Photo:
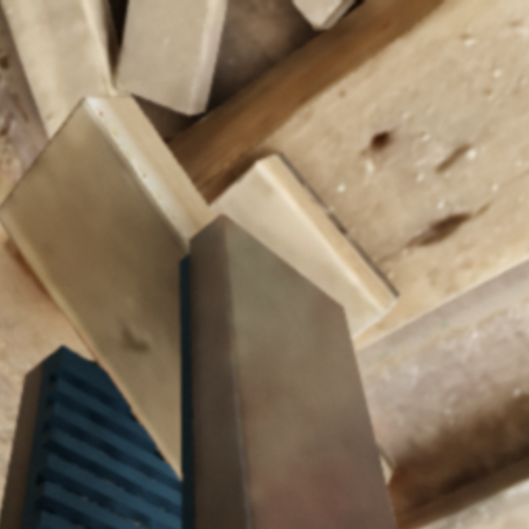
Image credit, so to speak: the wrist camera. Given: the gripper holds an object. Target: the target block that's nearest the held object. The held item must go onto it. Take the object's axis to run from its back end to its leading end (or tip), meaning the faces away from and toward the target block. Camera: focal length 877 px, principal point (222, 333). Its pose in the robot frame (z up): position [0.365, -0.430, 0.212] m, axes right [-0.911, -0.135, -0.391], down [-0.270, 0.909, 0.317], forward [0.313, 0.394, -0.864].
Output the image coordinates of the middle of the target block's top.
(283, 269)

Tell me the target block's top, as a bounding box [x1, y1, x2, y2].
[184, 156, 388, 375]

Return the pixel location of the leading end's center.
(184, 293)

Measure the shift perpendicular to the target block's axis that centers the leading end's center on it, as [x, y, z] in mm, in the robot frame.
[6.2, 16.5, 0.0]

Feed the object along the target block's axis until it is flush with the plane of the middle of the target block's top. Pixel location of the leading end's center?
(322, 203)

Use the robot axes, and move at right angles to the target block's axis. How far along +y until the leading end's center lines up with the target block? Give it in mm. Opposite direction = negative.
17

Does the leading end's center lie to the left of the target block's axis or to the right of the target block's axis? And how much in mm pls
9 mm right

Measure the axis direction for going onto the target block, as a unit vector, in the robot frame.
[0.00, 0.00, -1.00]

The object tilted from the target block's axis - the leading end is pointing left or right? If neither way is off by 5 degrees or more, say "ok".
ok

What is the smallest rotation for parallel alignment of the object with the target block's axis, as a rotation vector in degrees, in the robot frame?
[-4, -3, 0]

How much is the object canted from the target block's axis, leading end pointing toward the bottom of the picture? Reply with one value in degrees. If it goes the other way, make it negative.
5

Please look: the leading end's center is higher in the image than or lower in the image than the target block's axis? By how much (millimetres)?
15 mm higher

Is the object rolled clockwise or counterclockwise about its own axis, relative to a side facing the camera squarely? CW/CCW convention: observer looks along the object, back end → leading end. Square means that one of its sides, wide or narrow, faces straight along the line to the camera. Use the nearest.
Counterclockwise

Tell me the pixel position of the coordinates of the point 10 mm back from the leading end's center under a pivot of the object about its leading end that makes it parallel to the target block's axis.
(153, 313)

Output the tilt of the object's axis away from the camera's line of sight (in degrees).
30

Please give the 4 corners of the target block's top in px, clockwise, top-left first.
(184, 226), (257, 156), (388, 314), (307, 375)

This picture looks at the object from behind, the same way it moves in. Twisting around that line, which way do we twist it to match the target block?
Counterclockwise.

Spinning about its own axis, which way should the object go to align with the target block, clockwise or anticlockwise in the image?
It should go anticlockwise.

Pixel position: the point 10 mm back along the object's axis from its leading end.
(150, 307)

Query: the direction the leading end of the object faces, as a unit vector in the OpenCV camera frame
[0.43, -0.24, 0.87]
